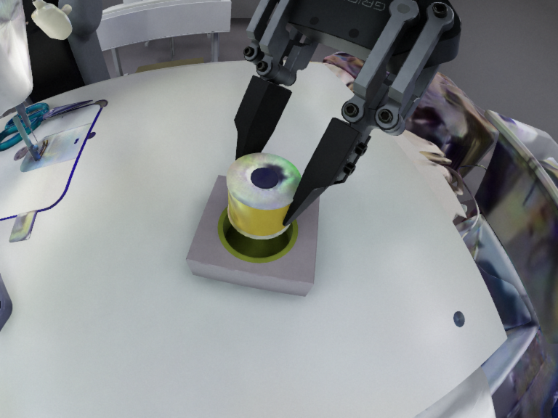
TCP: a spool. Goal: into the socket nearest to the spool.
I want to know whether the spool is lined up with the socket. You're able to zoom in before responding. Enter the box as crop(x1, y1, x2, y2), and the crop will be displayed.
crop(200, 160, 330, 290)
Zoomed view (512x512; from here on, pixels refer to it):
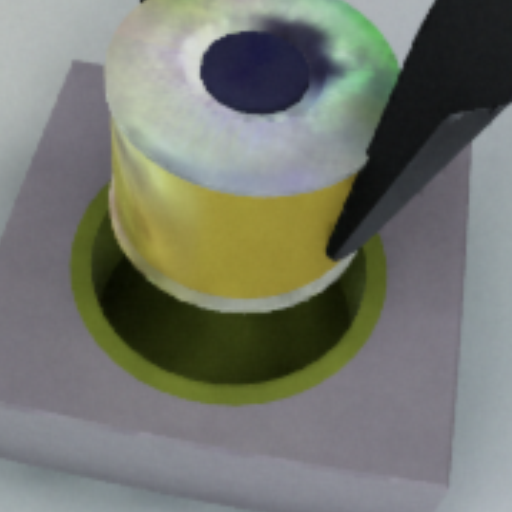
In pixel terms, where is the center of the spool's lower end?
[238, 203]
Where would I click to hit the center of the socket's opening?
[229, 260]
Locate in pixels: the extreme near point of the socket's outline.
[219, 385]
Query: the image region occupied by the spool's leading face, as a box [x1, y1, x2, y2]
[109, 108, 363, 313]
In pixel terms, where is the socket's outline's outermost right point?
[366, 272]
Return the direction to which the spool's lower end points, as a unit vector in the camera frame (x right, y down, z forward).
[-0.14, 0.60, 0.79]
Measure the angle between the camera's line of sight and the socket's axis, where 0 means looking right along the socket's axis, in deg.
33 degrees
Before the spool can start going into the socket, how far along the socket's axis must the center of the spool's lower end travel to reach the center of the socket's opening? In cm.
0.85 cm
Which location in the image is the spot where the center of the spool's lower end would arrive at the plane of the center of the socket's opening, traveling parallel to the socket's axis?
[235, 236]
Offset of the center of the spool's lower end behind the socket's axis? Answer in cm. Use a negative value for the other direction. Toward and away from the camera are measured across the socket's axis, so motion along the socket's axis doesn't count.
0.46
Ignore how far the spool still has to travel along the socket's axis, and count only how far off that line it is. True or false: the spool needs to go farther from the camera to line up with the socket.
False
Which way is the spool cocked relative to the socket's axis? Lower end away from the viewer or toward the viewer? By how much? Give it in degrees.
Toward, 1 degree
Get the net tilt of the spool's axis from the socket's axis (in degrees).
1 degree
